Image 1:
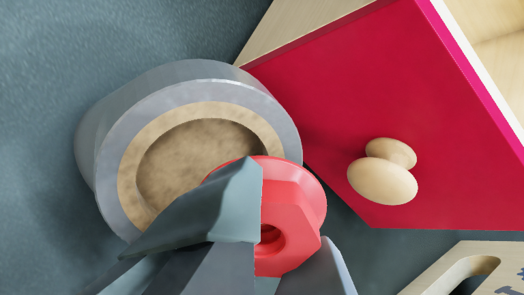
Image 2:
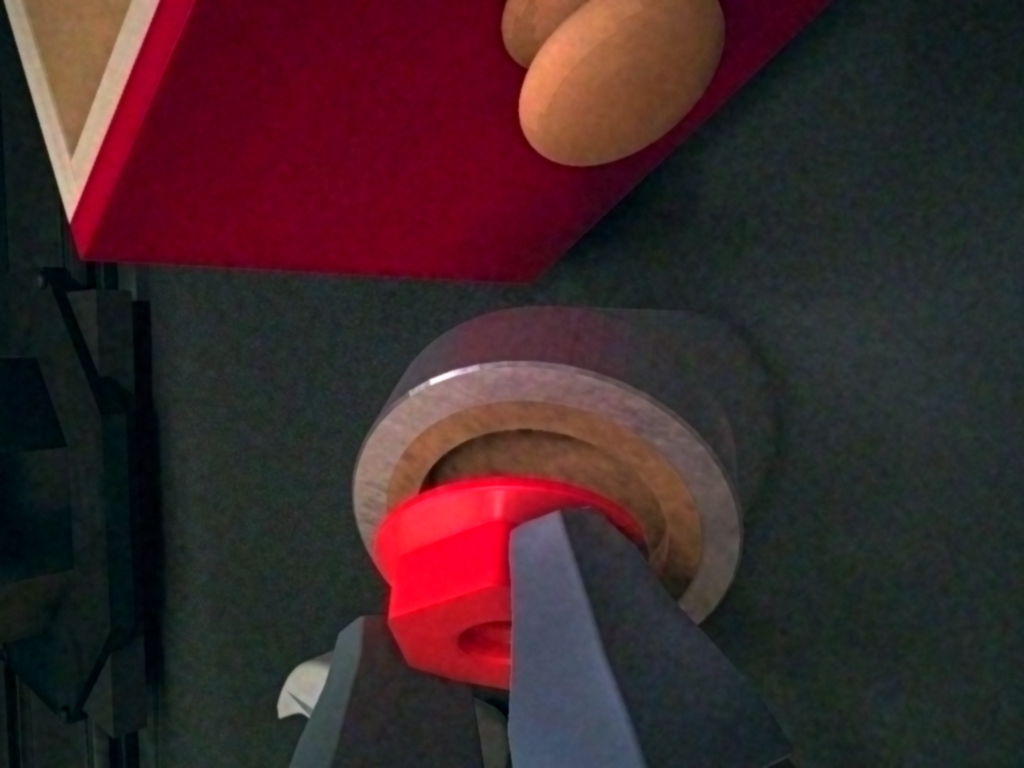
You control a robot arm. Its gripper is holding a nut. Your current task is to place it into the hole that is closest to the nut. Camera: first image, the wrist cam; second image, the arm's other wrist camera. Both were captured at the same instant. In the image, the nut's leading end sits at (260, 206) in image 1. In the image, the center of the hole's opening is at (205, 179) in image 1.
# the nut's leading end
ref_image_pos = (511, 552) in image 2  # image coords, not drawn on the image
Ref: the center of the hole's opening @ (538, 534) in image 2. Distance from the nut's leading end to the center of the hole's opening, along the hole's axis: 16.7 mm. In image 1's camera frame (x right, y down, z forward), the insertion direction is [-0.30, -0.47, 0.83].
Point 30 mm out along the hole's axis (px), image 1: (230, 246)
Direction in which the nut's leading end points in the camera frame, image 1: [0.01, -0.59, 0.81]
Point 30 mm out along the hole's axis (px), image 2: (501, 697)
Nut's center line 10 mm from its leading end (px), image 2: (510, 624)
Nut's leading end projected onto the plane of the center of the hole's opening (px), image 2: (532, 475)
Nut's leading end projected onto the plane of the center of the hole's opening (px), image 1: (244, 174)
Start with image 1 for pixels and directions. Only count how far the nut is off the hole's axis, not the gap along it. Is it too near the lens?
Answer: No
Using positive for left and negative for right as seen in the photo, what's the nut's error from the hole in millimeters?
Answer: -11 mm
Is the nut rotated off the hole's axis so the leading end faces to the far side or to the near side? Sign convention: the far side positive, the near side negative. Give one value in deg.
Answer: -1.4
